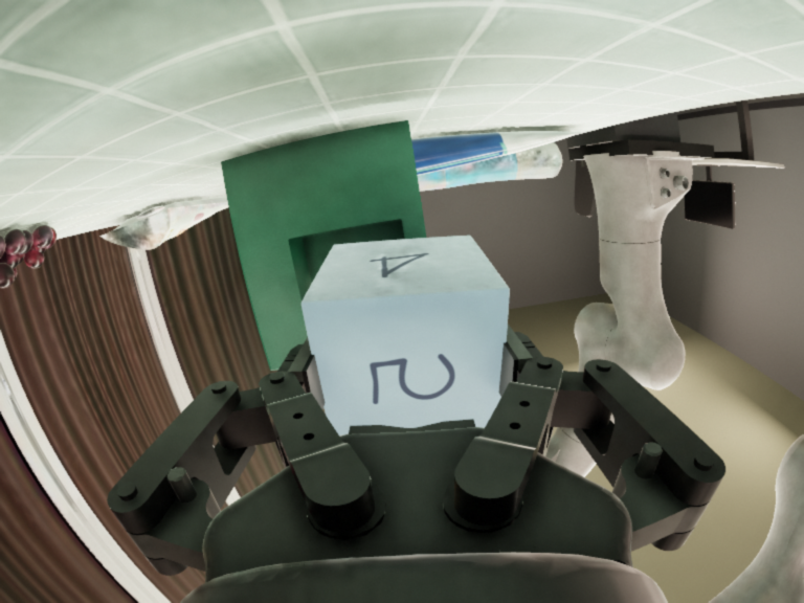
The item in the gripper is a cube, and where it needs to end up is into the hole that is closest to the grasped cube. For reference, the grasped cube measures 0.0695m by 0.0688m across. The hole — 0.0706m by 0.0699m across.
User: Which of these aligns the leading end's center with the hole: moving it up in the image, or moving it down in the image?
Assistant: up

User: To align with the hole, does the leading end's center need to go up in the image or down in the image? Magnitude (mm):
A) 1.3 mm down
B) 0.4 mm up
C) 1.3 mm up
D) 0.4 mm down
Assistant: C

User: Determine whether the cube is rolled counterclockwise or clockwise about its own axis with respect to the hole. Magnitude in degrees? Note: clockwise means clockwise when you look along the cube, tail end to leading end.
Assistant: clockwise, 5°

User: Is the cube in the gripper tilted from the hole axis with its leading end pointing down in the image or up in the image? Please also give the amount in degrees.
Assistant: up, 7°

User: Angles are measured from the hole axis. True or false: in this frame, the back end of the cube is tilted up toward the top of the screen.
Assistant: False

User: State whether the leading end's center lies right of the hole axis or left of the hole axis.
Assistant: right

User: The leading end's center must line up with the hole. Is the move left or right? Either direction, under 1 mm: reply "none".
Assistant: left

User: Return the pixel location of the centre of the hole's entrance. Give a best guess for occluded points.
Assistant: (353, 284)

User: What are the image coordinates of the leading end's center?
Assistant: (406, 301)

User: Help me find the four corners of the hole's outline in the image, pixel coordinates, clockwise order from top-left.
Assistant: (287, 238), (401, 218), (418, 328), (312, 343)

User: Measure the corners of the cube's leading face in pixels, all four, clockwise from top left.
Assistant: (333, 244), (470, 234), (469, 351), (350, 359)

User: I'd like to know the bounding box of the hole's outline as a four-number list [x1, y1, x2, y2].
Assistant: [287, 218, 418, 343]

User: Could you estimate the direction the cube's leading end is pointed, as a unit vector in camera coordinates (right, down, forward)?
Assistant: [-0.01, -0.41, 0.91]

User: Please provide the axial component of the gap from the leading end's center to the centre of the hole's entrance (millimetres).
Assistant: 32.7 mm

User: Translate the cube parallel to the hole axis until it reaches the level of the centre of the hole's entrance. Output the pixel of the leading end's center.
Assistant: (405, 285)
